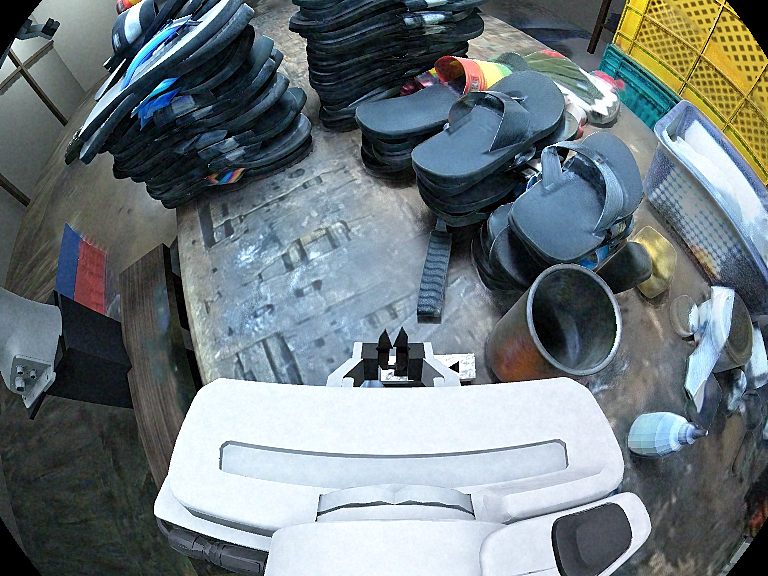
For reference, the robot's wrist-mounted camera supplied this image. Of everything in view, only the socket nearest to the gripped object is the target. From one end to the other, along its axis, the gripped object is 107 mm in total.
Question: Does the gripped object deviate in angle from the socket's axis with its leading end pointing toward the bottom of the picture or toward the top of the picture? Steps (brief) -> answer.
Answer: Leading end at (391,367)
50 mm back along its center line: (392,354)
If it were straight, that would be at (388,358)
The difference has a component of 4.5 px toward the top of the picture
At about 1.47 px/mm, that's 4.5 / 1.47 = 3.1 mm
Its top leans asin(3.1 / 50) = 4° that way, so its leading end points toward the bottom of the picture
So: down
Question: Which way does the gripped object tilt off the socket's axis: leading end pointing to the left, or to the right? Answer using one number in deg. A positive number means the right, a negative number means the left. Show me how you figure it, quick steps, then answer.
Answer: Leading end at (391,367)
50 mm back along its center line: (392,354)
If it were straight, that would be at (388,358)
The difference has a component of 4.4 px to the right
At about 1.5 px/mm, that's 4.4 / 1.5 = 2.9 mm
Its top leans asin(2.9 / 50) = 3° that way, so its leading end points to the left
So: -3
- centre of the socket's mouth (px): (408,369)
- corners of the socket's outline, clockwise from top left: (394,362), (421,361), (422,375), (395,376)
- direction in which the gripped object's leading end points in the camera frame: [0.02, 0.43, 0.90]
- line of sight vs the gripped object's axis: 11°
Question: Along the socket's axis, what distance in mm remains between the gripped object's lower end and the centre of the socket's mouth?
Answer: Can't tell exactly when looking along the axis: roughly 0 to 12 mm. A look from the side would settle it.
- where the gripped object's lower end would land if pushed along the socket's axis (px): (392,369)
